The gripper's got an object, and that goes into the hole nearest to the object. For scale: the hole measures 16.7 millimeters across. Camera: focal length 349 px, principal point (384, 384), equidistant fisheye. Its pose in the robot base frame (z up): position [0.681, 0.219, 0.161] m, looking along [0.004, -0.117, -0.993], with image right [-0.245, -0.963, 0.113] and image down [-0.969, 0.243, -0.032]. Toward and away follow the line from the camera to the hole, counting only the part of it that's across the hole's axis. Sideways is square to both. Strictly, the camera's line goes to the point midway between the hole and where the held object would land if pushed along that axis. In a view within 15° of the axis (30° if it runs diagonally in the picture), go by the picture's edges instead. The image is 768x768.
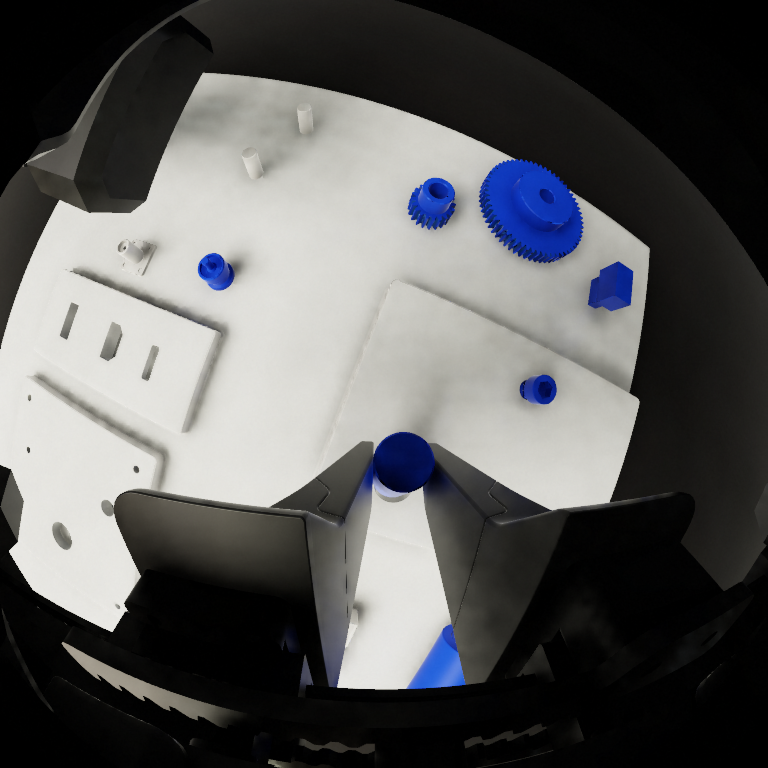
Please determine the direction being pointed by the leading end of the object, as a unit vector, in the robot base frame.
[-0.32, 0.01, -0.95]
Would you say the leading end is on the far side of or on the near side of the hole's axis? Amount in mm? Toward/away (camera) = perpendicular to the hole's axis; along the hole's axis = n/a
near side, 4.7 mm
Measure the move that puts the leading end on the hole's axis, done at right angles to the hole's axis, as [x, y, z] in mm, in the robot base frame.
[-4.7, -0.7, 0.0]
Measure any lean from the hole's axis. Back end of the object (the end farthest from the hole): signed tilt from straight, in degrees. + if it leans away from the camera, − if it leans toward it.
-18°
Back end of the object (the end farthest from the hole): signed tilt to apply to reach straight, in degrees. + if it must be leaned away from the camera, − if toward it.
18°
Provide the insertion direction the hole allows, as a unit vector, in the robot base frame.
[0.00, 0.00, -1.00]
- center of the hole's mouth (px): (394, 483)
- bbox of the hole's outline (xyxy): [374, 463, 414, 502]
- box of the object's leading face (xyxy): [372, 457, 412, 497]
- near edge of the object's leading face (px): (381, 460)
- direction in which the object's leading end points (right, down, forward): [-0.04, 0.34, 0.94]
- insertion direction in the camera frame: [-0.11, 0.03, 0.99]
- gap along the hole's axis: 6.9 mm
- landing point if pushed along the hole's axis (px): (390, 473)
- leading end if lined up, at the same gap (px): (396, 487)
